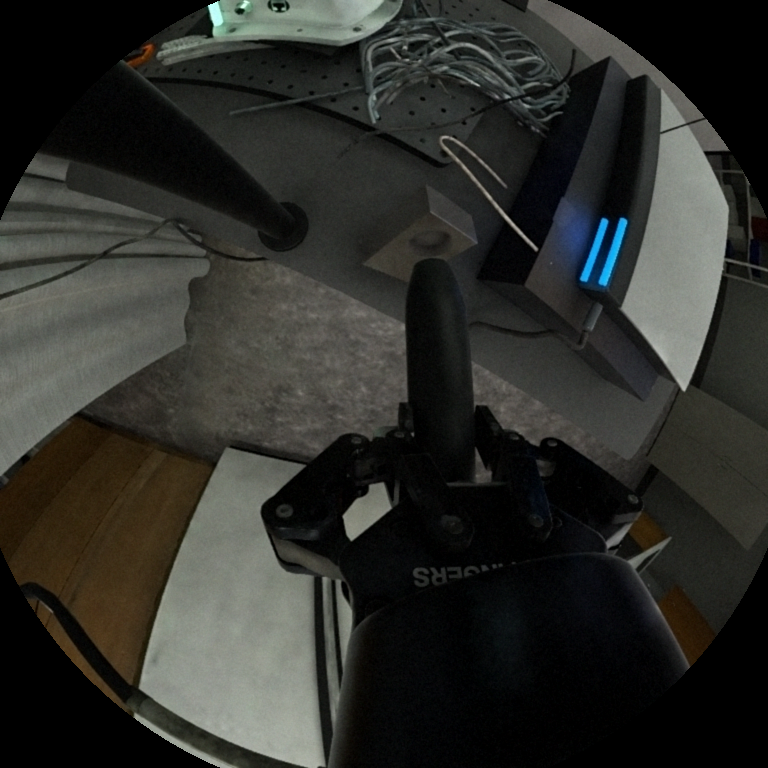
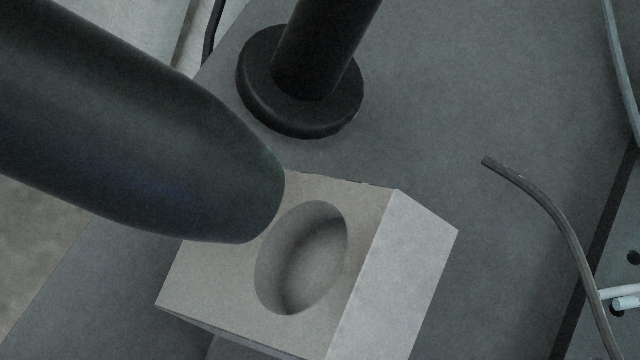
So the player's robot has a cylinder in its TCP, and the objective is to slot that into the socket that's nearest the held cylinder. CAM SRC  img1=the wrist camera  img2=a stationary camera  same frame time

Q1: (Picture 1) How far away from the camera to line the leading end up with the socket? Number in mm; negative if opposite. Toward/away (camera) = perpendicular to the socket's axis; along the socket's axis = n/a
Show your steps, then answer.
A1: Picture 1: leading end at (431, 266), socket at (430, 243)
Picture 2: leading end at (254, 200), socket at (299, 256)
Let g be the gap along the axis, d the offset away from picture 1's camera, and s the offset to the right in picture 1
s ≈ -1.0 mm
In picture 1 it looks 15.1 mm out along the axis: 0.79 g + 0.62 d = 15.1
In picture 2 it looks -7.0 mm across the axis (down is positive): 0.85 d + 0.52 s = -7.0
Solving: g = 25.1 mm, d = -7.6 mm
=> 7.6
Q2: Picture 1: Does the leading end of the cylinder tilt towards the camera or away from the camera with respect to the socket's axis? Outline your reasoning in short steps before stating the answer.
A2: If it were straight, the cylinder would be seen about 56° from end-on
It's seen about 60° from end-on
Its rear end leans 60 - 56 = 4° away from the camera, so its leading end points towards the camera
=> towards
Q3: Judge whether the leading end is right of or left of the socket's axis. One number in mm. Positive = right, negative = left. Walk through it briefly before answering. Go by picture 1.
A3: Leading end at (431, 266), socket at (430, 243)
Gap along the axis ≈ 25.2 mm
Pushed straight in, it lands at (428, 237)
Its miss has a component of 1.4 px left
Scale that way ≈ 1.4 px/mm
Offset = 1.4 / 1.4 = 1.0 mm
=> -1.0
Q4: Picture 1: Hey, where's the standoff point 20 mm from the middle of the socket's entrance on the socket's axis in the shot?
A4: (432, 265)
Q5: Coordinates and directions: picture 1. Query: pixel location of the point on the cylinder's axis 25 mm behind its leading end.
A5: (434, 300)
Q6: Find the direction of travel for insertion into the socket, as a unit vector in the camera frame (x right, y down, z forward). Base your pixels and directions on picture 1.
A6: [-0.02, -0.98, 0.19]
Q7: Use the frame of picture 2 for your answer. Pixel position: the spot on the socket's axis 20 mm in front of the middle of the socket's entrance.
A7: (248, 228)
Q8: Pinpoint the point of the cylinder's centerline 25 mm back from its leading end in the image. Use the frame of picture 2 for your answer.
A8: (179, 162)
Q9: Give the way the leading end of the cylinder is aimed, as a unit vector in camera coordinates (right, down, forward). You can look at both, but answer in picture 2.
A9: [0.70, 0.37, 0.61]
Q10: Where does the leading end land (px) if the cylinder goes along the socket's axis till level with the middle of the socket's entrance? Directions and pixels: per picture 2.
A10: (318, 237)
